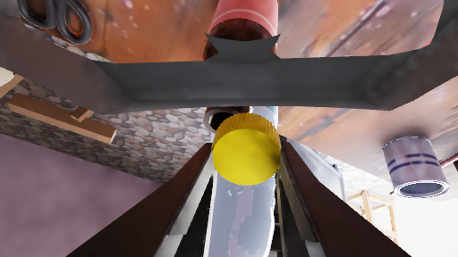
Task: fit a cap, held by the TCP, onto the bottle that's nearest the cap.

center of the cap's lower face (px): [246, 142]
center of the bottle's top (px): [226, 123]
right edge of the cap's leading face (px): [278, 147]
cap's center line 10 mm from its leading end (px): [246, 153]
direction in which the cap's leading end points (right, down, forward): [0.09, -0.46, 0.89]
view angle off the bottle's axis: 52.7°
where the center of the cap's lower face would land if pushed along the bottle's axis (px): [249, 120]
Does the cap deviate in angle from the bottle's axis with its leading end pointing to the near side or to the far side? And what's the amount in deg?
far side, 26.0°
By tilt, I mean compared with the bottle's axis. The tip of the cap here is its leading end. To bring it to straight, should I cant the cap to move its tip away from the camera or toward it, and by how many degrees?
Tip toward the camera, 26.0°
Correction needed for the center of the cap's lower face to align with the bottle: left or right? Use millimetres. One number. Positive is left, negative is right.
12
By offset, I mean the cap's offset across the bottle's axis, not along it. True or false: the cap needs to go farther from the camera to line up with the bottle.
True
